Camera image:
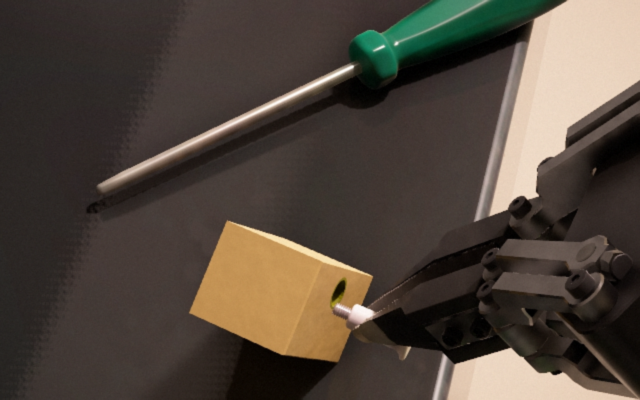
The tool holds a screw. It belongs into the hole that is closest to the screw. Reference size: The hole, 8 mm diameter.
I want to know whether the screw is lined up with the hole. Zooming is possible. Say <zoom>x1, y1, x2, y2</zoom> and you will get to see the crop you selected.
<zoom>260, 240, 370, 350</zoom>
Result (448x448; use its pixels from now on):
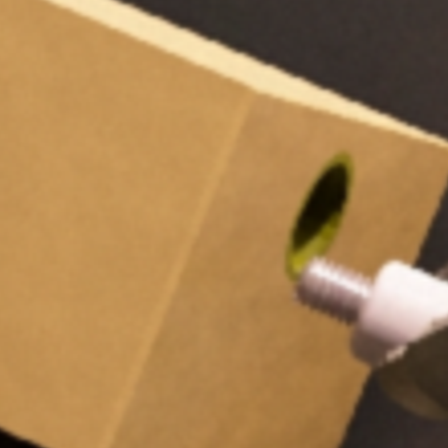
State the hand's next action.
Swing the screw's back end 13° towards the camera, pivoting on its leading end. Move the screw 4.2 mm up in the image and 10.3 mm away from the camera. Then guide it straight in.
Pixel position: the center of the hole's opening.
[319, 217]
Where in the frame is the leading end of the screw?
[300, 276]
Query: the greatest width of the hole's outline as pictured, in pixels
117
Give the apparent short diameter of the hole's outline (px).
38
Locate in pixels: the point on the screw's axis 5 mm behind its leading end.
[367, 306]
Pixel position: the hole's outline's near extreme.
[302, 209]
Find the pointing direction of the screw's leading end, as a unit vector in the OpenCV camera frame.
[-0.91, -0.40, 0.14]
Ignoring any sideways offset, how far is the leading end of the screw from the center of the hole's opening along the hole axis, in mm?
4.0 mm
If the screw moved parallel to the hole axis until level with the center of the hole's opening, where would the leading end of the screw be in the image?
[249, 254]
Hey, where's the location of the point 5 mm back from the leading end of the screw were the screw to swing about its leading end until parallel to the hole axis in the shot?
[364, 304]
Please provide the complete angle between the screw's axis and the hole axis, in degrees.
13
